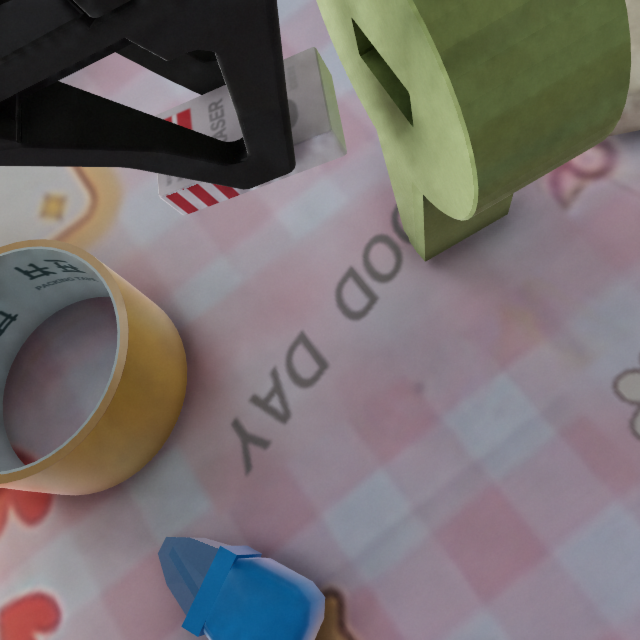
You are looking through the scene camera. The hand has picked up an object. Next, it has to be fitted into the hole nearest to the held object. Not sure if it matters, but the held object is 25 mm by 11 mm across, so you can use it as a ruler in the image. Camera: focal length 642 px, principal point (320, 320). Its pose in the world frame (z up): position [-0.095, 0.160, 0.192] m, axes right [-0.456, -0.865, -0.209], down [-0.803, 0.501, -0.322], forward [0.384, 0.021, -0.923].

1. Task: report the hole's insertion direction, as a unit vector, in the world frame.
[0.00, -1.00, 0.00]
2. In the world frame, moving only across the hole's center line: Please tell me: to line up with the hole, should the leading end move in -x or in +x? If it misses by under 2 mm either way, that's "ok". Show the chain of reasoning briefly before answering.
Move down in the image ≈ 0.5 mm, along [-0.78, 0.00, -0.62]
Move away from the camera ≈ 0.6 mm, along [0.62, 0.00, -0.78]
x: 0.5 × -0.78 + 0.6 × 0.62 = 0.0 mm
Final answer: ok
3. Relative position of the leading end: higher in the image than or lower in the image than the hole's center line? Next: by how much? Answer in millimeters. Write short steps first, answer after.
Leading end at (331, 99), hole at (382, 72)
Gap along the axis ≈ 13.7 mm
Pushed straight in, it lands at (382, 70)
Its miss has a component of 2.2 px up in the image
Scale that way ≈ 4.41 px/mm
Offset = 2.2 / 4.41 = 0.5 mm
Final answer: Higher, 0.5 mm
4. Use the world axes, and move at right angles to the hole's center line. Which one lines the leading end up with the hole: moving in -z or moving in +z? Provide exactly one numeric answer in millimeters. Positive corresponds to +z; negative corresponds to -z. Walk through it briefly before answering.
Move down in the image ≈ 0.5 mm, along [-0.78, 0.00, -0.62]
Move away from the camera ≈ 0.6 mm, along [0.62, 0.00, -0.78]
z: 0.5 × -0.62 + 0.6 × -0.78 = -0.8 mm
Final answer: -0.8
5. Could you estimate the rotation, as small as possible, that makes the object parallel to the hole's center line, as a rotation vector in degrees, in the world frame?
[10, 0, 18]
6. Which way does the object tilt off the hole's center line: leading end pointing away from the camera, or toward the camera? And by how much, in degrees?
Toward, 20°
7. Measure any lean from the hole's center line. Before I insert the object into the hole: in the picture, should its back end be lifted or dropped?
Dropped
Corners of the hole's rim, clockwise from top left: (350, 16), (409, 93), (413, 128), (359, 55)
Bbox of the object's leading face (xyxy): [315, 44, 348, 155]
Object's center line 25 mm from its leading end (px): (238, 137)
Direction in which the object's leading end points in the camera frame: [0.92, -0.27, -0.30]
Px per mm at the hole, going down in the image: 4.4
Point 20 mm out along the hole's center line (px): (309, 115)
